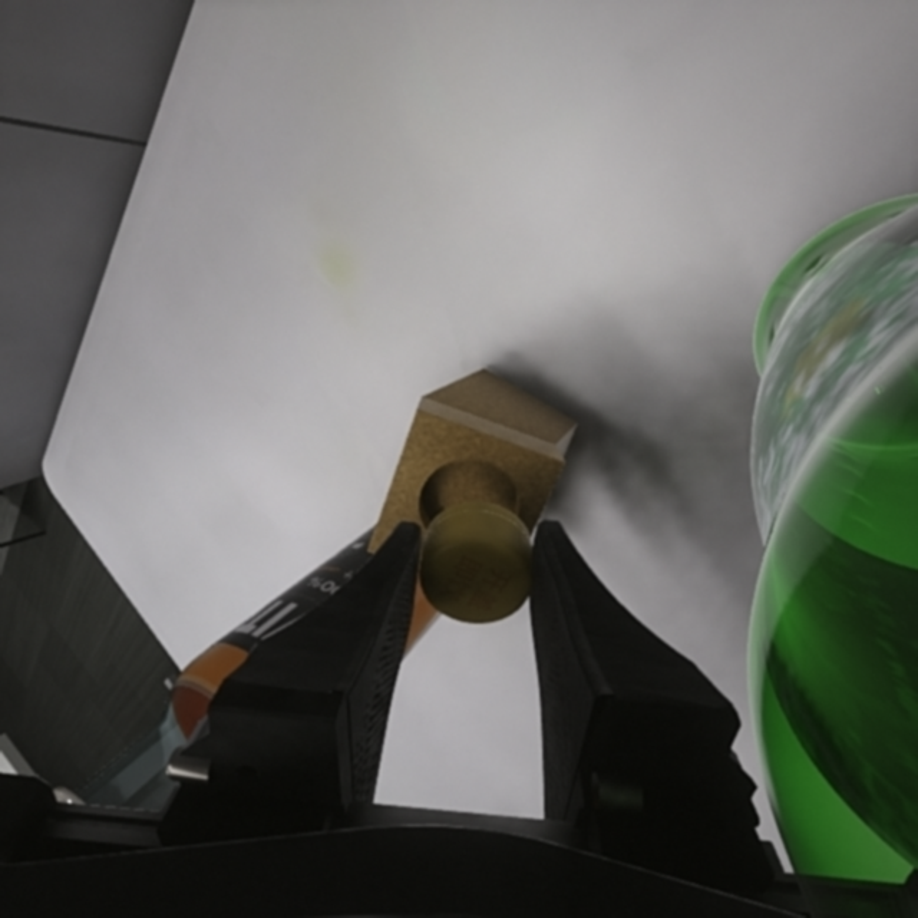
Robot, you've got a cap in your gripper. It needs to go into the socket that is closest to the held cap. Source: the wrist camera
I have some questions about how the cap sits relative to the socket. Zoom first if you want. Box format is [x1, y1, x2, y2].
[340, 400, 580, 640]
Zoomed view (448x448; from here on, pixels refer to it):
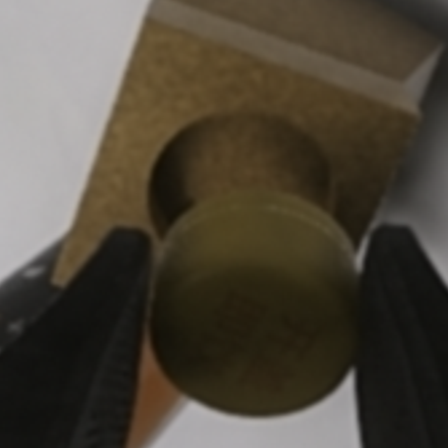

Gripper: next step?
Tilt the cap's back end 4° right and 9° to the near side, pivoting on its leading end. Move the cap 2.2 mm left. Then slide it straight in.
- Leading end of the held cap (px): [257, 272]
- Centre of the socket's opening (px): [241, 198]
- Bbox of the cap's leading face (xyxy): [158, 188, 358, 348]
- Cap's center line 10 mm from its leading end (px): [255, 315]
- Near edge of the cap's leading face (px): [253, 188]
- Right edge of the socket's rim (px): [336, 195]
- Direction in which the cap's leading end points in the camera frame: [0.07, -0.47, 0.88]
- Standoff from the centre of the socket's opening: 27.8 mm
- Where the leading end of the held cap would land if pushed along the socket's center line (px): [253, 199]
